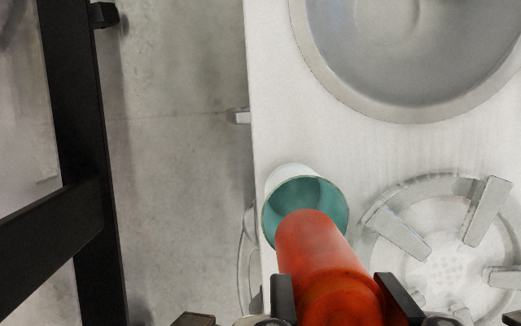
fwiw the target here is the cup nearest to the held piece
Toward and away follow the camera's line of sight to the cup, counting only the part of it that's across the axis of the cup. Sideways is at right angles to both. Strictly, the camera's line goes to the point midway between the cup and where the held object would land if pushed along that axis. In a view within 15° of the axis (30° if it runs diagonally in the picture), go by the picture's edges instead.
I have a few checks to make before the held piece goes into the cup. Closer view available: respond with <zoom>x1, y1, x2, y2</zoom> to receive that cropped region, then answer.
<zoom>180, 106, 400, 326</zoom>
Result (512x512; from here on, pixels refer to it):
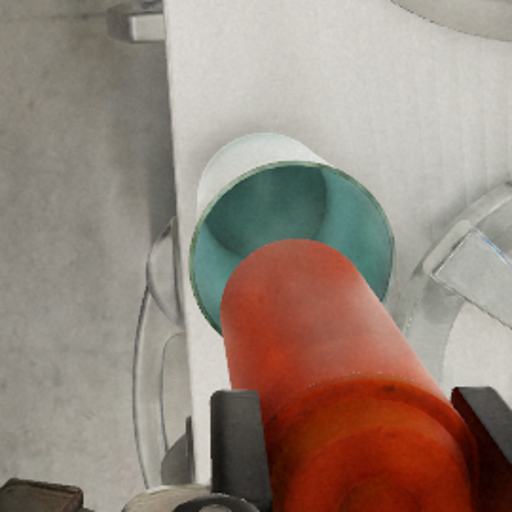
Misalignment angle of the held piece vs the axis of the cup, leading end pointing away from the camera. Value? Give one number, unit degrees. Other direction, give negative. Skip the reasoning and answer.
1
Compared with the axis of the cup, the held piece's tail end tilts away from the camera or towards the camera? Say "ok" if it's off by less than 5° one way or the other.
ok
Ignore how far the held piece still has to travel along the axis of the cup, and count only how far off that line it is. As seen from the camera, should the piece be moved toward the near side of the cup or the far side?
near
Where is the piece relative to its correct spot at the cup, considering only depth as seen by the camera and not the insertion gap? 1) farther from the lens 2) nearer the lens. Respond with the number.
1
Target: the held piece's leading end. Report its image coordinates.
(294, 310)
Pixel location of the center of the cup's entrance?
(292, 263)
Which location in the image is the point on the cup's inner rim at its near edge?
(256, 172)
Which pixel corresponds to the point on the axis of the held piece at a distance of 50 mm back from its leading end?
(330, 399)
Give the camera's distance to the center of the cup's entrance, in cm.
23.7 cm
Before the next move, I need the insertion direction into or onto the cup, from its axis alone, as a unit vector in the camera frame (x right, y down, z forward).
[-0.02, -0.16, 0.99]
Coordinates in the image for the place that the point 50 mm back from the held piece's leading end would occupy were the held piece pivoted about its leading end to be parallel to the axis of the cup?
(329, 402)
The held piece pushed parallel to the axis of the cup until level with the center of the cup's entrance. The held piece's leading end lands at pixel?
(293, 309)
